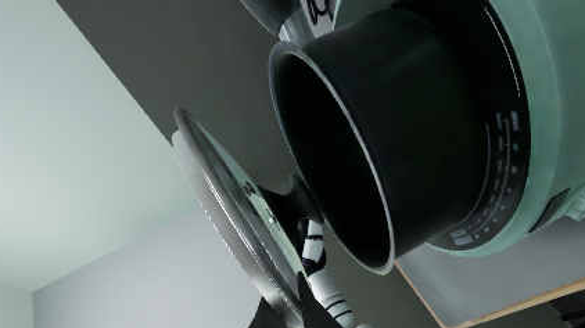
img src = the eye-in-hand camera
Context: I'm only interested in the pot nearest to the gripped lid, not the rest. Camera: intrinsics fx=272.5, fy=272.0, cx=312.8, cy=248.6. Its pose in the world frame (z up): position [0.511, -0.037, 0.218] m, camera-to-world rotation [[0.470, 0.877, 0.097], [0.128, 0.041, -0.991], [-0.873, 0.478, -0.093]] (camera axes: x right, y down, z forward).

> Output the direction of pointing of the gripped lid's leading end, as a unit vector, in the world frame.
[-0.05, 0.03, -1.00]
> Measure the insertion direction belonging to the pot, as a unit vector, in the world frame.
[0.00, 0.00, -1.00]
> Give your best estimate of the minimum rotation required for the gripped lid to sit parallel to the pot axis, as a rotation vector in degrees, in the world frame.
[-2, -3, 0]
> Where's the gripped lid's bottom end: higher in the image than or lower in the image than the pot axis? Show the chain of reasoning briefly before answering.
Leading end at (311, 197), pot at (326, 176)
Gap along the axis ≈ 19.3 mm
Pushed straight in, it lands at (332, 186)
Its miss has a component of 11.7 px toward the bottom of the picture
Scale that way ≈ 1.22 px/mm
Offset = 11.7 / 1.22 = 9.6 mm
Final answer: lower
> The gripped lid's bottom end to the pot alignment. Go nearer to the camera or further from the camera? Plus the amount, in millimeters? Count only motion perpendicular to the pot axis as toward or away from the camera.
Unclear from this view: somewhere between 12.0 mm nearer and 7.0 mm further. I'd look again from closer, or from another side.
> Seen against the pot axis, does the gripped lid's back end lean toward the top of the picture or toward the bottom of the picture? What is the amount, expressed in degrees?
down, 3°
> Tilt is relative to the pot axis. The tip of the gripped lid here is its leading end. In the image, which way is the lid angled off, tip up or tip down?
Tip up
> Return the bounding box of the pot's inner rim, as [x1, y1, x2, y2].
[275, 54, 389, 267]
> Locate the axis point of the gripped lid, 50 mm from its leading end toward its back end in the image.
(259, 228)
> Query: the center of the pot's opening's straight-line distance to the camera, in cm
23.6 cm
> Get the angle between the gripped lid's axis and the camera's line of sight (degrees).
81°
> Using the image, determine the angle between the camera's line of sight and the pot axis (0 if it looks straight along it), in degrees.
75°
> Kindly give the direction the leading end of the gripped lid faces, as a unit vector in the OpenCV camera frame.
[0.85, -0.52, 0.06]
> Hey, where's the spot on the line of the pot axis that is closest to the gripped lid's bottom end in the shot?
(306, 186)
